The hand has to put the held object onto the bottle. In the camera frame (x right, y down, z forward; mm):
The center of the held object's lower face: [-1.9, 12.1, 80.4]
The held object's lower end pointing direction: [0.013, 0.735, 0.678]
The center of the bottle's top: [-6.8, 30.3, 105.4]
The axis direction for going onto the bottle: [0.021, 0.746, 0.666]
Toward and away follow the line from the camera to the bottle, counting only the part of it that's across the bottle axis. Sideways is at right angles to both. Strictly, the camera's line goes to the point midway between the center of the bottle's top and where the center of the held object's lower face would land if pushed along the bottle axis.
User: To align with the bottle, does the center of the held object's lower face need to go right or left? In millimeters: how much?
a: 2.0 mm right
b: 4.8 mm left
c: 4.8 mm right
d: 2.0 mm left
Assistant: b
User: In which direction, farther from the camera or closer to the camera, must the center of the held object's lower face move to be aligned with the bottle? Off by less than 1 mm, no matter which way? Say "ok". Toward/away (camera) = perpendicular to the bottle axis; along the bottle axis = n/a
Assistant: farther
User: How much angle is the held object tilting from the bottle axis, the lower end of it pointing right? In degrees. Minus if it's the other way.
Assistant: -0.4
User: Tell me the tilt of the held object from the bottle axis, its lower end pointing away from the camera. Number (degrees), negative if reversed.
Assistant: 1.0
